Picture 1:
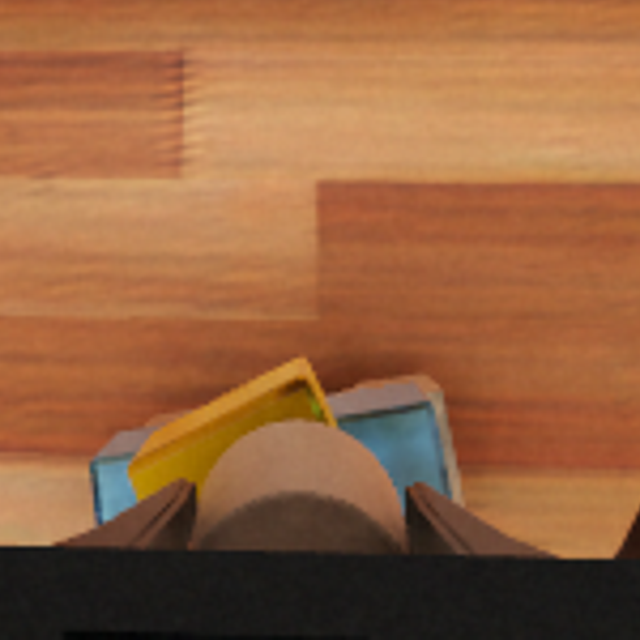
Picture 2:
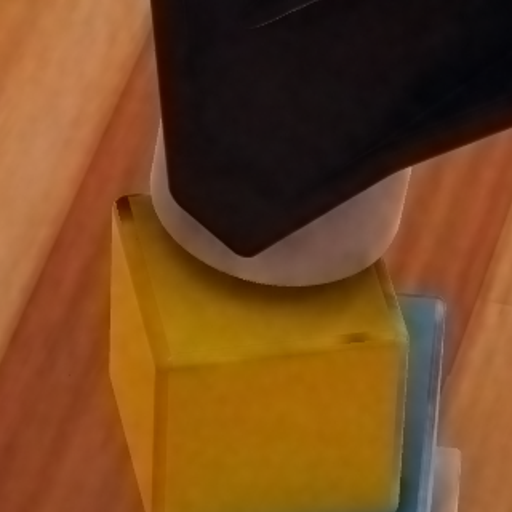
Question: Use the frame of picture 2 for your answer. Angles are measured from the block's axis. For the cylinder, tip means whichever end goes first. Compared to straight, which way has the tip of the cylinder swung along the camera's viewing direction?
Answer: Away from the camera
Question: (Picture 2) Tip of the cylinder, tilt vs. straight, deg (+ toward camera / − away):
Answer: -2°
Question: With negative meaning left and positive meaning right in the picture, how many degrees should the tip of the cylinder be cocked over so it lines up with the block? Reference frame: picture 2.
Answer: 6°
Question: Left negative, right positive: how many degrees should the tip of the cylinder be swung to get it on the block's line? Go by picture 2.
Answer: 6°
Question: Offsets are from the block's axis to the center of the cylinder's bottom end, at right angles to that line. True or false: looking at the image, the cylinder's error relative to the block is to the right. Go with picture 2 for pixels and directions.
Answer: True
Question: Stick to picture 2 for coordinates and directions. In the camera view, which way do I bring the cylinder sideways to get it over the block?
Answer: To the left
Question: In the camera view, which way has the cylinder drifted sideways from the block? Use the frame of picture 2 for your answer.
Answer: To the right
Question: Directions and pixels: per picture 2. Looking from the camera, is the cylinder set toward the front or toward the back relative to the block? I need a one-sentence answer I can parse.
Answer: It is set toward the back.
